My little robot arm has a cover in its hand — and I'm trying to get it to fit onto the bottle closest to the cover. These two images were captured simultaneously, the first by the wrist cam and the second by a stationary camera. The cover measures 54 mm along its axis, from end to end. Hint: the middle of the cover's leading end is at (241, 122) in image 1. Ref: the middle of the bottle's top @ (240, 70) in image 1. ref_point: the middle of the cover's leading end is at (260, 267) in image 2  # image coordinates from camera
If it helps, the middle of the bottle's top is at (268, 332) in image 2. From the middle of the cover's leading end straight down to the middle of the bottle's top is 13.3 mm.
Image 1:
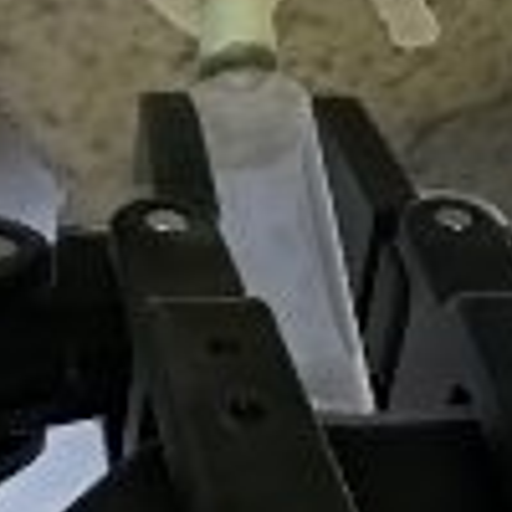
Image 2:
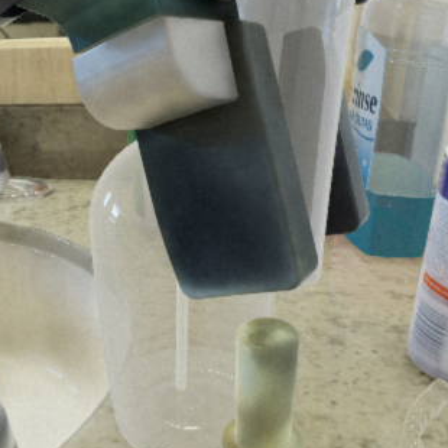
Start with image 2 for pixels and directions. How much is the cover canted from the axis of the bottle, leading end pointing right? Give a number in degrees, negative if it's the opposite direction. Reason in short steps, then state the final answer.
Leading end at (260, 267)
30 mm back along its center line: (274, 91)
If it were straight, that would be at (273, 93)
The difference has a component of 0.2 px right
At about 6.44 px/mm, that's 0.2 / 6.44 = 0.0 mm
Its rear end leans asin(0.0 / 30) = 0° that way
=> 0

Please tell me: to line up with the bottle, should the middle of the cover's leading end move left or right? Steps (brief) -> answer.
Leading end at (260, 267), bottle at (268, 332)
Gap along the axis ≈ 13.3 mm
Pushed straight on, it lands at (258, 331)
Its miss has a component of 10.4 px left
Scale that way ≈ 5.39 px/mm
Offset = 10.4 / 5.39 = 1.9 mm
=> Right
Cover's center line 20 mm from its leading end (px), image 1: (258, 224)
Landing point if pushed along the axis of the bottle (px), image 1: (236, 61)

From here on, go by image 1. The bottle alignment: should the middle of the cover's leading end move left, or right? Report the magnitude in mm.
0.4 mm right
